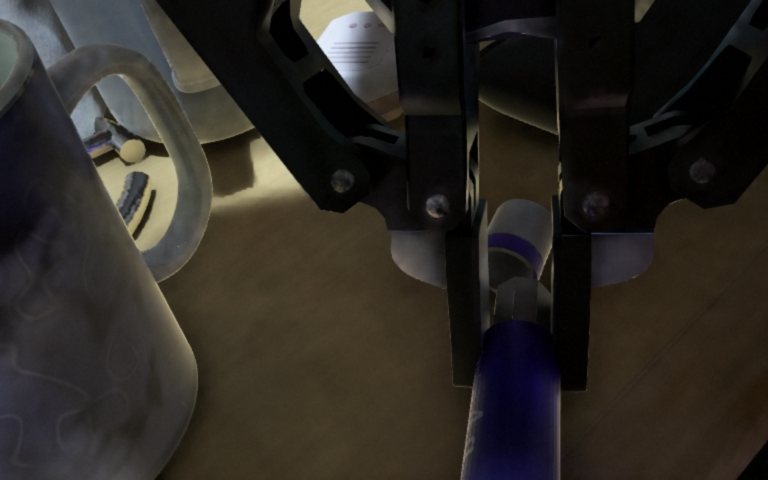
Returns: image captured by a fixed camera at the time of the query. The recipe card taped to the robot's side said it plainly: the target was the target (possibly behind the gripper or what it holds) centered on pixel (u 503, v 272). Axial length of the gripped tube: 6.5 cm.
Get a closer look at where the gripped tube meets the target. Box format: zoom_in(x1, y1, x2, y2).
zoom_in(390, 220, 650, 480)
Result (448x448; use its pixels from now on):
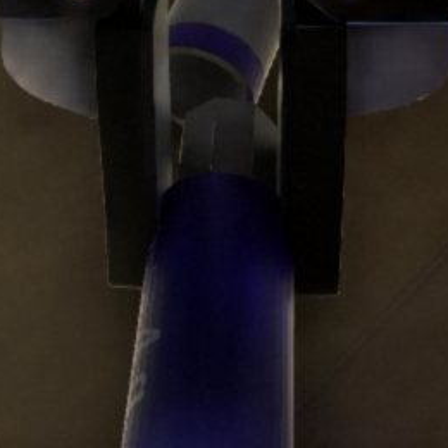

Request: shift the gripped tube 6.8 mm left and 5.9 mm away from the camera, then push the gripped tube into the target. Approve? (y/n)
No. Tilt the gripped tube's tail end 11 degrees left and 12 degrees away from the camera, pivoting on its leading end. Then make that move, and push it straight in.

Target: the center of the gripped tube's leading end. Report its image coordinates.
(228, 134)

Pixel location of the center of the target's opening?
(196, 90)

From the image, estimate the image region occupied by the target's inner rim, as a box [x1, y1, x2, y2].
[148, 53, 244, 126]

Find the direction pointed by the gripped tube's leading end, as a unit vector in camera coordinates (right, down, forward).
[0.20, -0.58, 0.79]

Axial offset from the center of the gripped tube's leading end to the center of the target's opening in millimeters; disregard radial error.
10.1 mm

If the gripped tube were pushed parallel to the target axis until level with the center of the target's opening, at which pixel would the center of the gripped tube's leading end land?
(249, 84)
